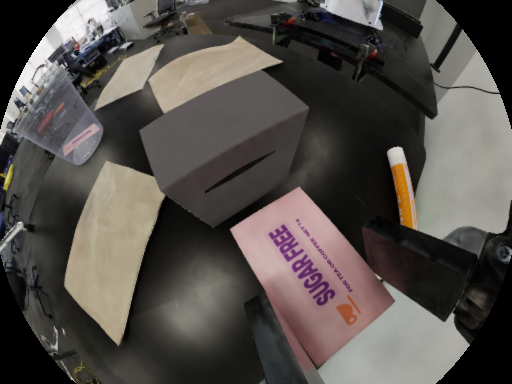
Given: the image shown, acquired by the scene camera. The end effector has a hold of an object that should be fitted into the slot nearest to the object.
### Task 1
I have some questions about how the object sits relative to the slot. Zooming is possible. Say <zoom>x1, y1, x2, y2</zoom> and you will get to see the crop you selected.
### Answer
<zoom>150, 90, 440, 380</zoom>
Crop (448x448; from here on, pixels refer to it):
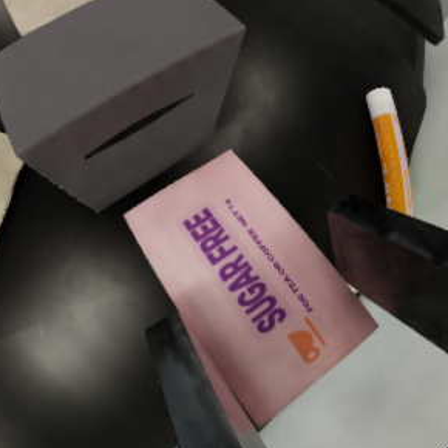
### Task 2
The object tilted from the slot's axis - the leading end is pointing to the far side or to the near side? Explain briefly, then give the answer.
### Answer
If it were straight, the object would be seen about 79° from end-on
It's seen about 60° from end-on
Its tail end leans 79 - 60 = 19° to the near side, so its leading end points to the far side
So: Far side
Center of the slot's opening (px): (141, 124)
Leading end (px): (178, 180)
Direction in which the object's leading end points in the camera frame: [-0.48, -0.66, 0.58]
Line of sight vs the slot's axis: 65 deg
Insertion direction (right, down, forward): [-0.56, -0.78, 0.29]
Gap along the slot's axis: 19.8 mm
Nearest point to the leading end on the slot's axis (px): (180, 178)
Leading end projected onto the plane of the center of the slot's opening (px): (139, 125)
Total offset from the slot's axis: 0.7 mm
